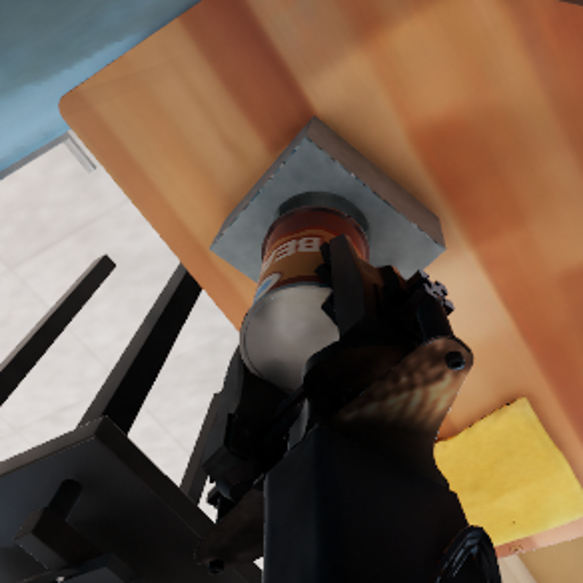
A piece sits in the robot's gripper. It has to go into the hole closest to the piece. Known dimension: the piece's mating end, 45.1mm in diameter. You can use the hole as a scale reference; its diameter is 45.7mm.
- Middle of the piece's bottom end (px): [315, 253]
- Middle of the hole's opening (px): [319, 237]
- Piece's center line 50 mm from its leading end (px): [310, 329]
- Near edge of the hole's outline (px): [328, 192]
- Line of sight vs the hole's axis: 30.6°
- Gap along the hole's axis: 12.9 mm
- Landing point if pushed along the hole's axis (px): [318, 238]
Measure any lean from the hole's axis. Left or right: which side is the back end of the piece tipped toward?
Right
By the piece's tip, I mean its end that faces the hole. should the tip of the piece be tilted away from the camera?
no
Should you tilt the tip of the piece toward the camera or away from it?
toward
